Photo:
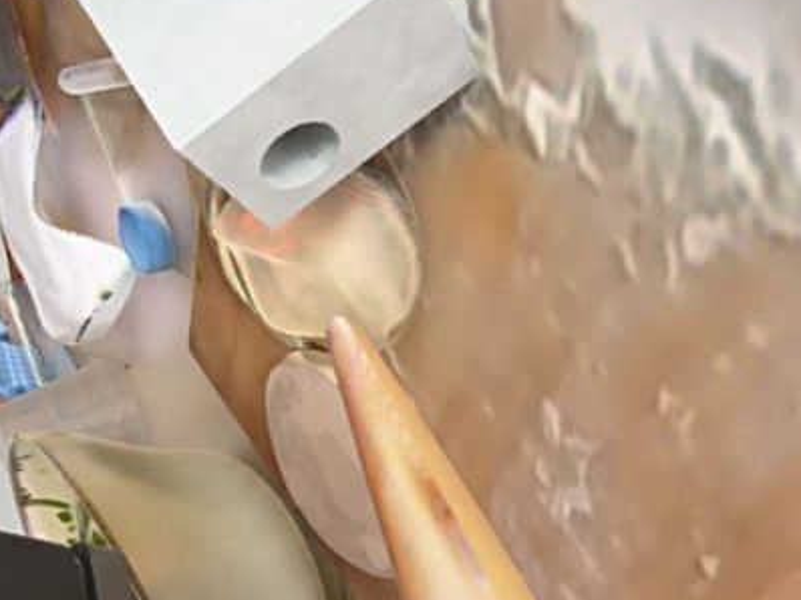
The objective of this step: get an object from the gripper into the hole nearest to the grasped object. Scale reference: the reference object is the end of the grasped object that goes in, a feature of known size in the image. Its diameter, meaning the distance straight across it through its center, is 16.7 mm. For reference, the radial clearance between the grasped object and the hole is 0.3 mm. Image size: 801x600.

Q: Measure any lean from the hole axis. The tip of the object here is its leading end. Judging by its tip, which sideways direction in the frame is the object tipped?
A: Right

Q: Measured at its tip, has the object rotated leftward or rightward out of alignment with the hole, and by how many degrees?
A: Rightward, 8.0°

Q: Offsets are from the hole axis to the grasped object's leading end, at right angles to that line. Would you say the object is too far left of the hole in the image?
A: Yes

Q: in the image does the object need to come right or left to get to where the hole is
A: right

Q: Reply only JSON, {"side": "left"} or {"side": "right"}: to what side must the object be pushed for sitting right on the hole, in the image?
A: {"side": "right"}

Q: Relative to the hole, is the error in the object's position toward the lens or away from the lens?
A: Toward the lens
